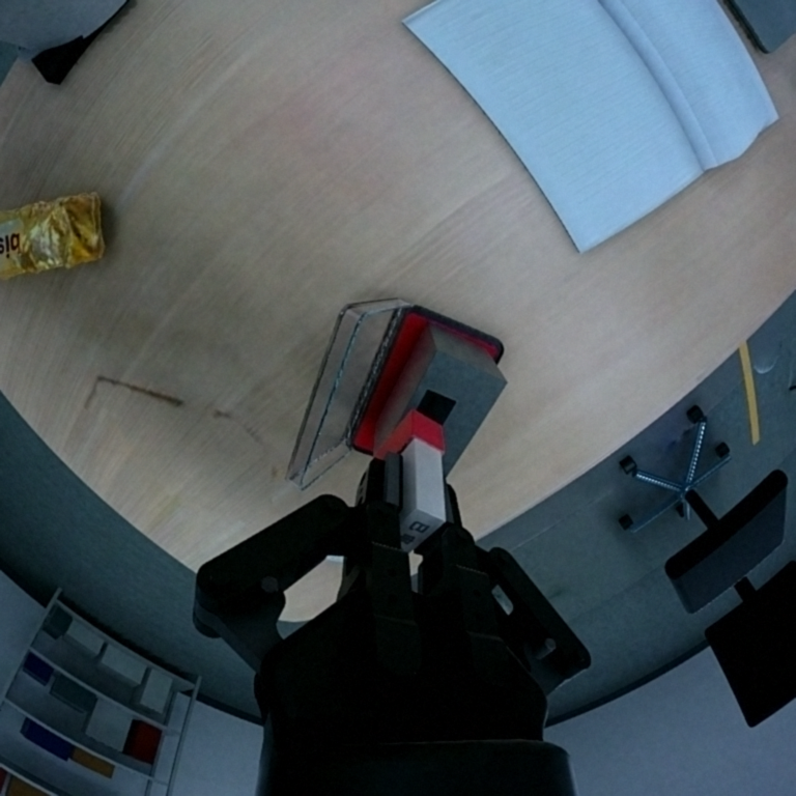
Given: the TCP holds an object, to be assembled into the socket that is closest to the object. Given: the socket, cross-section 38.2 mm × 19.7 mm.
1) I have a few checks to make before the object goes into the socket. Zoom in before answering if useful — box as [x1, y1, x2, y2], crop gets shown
[250, 290, 520, 560]
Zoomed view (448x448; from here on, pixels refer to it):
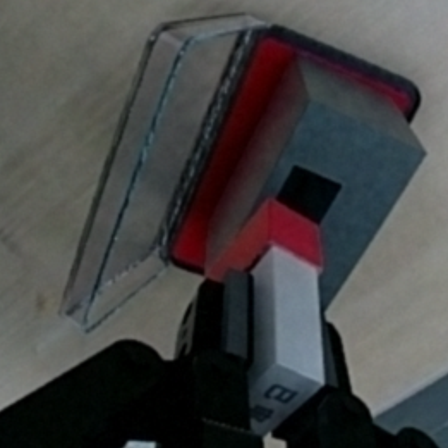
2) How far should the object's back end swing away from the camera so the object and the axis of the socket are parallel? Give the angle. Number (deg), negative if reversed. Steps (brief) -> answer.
If it were straight, the object would be seen about 33° from end-on
It's seen about 37° from end-on
Its back end leans 37 - 33 = 4° away from the camera, so its leading end points toward the camera
Answer: -4
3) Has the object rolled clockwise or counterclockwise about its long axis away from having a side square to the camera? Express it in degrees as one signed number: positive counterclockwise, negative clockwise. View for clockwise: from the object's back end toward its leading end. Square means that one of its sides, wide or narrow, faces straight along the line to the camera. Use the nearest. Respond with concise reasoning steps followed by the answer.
Across its leading end, its midline runs from (235, 238) to (283, 265)
Square to the camera, that would run from (230, 252) to (289, 252)
So it's rolled about 34° clockwise
Answer: -34
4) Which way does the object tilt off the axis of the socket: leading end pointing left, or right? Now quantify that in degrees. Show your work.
Leading end at (259, 252)
50 mm back along its center line: (259, 370)
If it were straight, that would be at (266, 362)
The difference has a component of 8.7 px left
At about 3.99 px/mm, that's 8.7 / 3.99 = 2.2 mm
Its back end leans asin(2.2 / 50) = 3° that way, so its leading end points right
Answer: right, 3 degrees
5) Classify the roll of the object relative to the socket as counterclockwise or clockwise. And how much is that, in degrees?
clockwise, 8 degrees
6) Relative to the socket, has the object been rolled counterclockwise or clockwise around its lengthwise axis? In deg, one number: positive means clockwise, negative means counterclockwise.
+8
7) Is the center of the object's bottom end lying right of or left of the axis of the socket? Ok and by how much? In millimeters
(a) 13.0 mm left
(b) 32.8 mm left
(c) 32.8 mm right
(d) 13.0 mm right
a
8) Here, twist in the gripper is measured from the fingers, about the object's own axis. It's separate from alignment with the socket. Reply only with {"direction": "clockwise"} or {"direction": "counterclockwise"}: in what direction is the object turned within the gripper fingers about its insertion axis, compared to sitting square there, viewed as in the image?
{"direction": "clockwise"}
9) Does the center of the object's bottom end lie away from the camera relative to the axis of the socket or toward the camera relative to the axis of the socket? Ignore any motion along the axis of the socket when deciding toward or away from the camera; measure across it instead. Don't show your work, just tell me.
toward
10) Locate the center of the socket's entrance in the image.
(294, 217)
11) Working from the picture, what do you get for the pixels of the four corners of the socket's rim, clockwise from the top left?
(294, 164), (343, 185), (294, 266), (247, 248)
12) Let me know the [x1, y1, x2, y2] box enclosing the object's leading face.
[204, 196, 318, 301]
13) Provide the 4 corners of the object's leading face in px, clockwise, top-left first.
(269, 196), (318, 225), (251, 301), (204, 277)
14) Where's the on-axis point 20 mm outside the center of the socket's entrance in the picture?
(299, 247)
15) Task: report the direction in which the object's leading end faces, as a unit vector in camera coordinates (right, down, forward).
[0.02, -0.50, 0.86]
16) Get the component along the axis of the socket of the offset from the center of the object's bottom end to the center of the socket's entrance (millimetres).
33.9 mm
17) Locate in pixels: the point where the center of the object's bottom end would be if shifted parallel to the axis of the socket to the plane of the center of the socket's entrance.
(256, 199)
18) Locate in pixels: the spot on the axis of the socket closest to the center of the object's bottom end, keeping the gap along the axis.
(303, 271)
